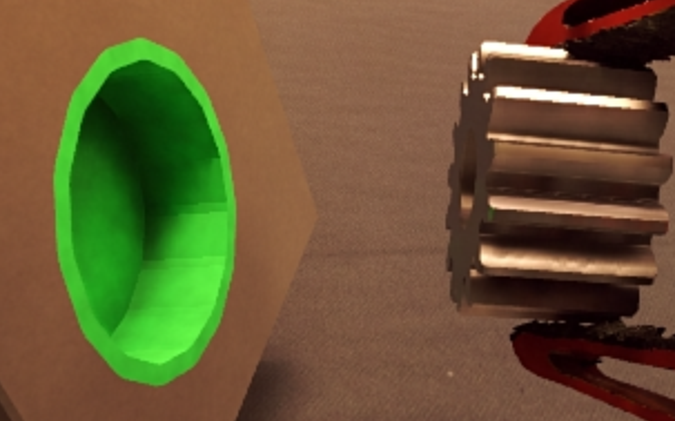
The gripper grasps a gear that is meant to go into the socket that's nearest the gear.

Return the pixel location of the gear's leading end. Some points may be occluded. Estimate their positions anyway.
[467, 177]

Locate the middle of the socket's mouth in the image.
[160, 210]

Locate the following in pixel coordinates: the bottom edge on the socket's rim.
[169, 361]

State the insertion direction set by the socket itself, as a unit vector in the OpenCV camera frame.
[-0.97, 0.08, 0.21]

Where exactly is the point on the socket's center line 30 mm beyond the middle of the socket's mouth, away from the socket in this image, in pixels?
[357, 196]

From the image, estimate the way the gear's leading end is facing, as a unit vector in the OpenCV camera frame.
[-0.99, -0.08, -0.14]

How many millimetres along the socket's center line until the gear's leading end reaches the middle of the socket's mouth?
41 mm

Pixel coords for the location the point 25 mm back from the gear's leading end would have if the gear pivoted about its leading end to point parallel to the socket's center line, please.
[628, 165]

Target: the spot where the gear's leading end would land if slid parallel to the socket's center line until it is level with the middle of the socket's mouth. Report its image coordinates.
[223, 195]

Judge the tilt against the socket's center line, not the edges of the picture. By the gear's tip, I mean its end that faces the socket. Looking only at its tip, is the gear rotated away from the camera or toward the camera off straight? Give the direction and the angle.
Toward the camera, 21.0°

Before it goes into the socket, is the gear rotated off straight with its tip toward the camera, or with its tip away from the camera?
It's rotated with its tip toward the camera.

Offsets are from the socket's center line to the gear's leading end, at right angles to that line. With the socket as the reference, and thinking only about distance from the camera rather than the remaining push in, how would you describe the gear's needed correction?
Closer to the camera

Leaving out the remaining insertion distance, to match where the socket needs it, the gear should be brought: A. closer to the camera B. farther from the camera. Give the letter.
A

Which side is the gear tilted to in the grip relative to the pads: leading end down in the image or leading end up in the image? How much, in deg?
up, 0.1°

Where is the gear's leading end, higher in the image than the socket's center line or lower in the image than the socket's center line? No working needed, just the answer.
higher

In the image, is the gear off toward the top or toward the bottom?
Top

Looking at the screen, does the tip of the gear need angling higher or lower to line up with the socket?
Lower

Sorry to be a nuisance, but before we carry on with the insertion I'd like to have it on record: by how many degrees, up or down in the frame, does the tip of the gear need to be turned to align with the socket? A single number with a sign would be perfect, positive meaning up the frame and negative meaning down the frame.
-8.7°
